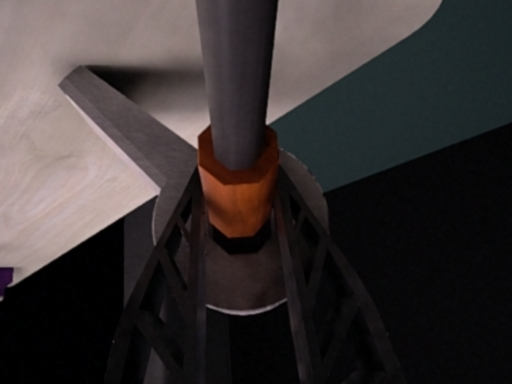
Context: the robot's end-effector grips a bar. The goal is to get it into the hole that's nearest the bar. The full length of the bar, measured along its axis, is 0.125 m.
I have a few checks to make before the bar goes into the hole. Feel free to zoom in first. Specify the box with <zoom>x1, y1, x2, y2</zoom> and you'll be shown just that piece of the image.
<zoom>130, 60, 370, 300</zoom>
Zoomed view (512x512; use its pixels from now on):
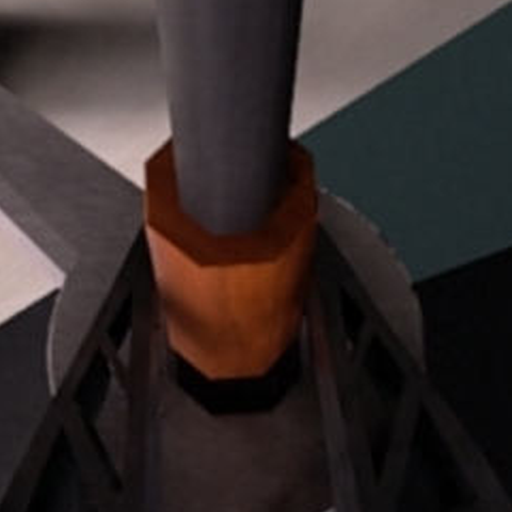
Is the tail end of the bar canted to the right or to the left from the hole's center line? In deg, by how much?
right, 1°
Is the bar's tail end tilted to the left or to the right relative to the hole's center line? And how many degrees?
right, 1°
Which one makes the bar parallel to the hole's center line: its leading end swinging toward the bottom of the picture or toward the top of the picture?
up
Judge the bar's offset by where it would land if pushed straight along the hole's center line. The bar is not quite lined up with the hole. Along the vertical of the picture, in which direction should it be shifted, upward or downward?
Downward
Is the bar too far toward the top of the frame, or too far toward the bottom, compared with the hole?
Too far toward the top
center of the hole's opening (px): (237, 343)
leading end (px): (232, 317)
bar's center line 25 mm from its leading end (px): (231, 244)
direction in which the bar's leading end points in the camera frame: [-0.03, 0.37, 0.93]
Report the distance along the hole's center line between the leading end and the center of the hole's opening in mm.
Can't tell exactly from nearly end-on: roughly 0 to 11 mm. A look from the side would help.
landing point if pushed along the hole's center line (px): (232, 320)
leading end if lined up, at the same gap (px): (236, 341)
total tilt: 5°
